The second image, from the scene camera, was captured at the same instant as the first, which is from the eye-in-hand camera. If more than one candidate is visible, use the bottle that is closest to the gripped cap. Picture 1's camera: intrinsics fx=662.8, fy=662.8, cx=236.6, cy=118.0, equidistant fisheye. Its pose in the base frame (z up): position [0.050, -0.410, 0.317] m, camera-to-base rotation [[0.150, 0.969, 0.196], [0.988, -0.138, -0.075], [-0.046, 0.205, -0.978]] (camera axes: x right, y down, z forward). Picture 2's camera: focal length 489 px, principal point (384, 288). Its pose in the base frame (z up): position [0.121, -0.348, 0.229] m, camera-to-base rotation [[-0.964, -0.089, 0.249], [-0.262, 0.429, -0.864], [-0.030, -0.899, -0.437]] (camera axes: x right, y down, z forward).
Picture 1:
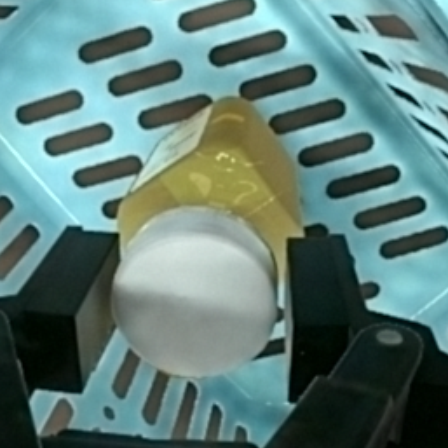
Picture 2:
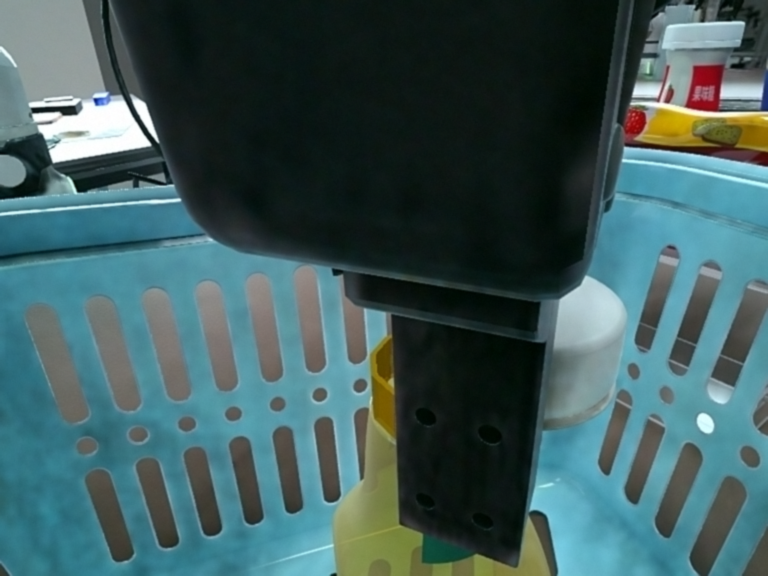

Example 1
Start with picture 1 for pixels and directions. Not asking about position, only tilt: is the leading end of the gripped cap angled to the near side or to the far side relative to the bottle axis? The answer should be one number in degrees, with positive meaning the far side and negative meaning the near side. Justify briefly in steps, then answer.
If it were straight, the gripped cap would be seen about 26° from end-on
It's seen about 27° from end-on
Its back end leans 27 - 26 = 1° to the far side, so its leading end points to the near side
=> -1
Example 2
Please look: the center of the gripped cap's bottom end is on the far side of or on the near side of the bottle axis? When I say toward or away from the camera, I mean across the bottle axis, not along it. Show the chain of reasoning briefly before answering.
Picture 1: leading end at (199, 278), bottle at (187, 329)
Picture 2: leading end at (514, 367), bottle at (438, 359)
Let g be the gap along the axis, d the offset away from picture 1's camera, and s the offset to the right in picture 1
s ≈ 0.1 mm
In picture 1 it looks -13.2 mm out along the axis: 0.51 g + 0.86 d = -13.2
In picture 2 it looks -1.1 mm out along the axis: 0.83 g + 0.28 d - 0.49 s = -1.1
Solving: g = 4.9 mm, d = -18.2 mm
=> near side
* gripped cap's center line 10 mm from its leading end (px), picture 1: (195, 296)
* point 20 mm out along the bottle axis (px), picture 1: (178, 370)
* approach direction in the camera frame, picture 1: [0.05, -0.20, 0.98]
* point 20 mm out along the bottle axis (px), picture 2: (440, 283)
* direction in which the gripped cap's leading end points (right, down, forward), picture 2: [0.04, 0.90, 0.44]
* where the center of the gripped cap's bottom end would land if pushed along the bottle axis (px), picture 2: (512, 387)
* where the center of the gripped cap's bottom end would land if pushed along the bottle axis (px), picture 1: (201, 269)
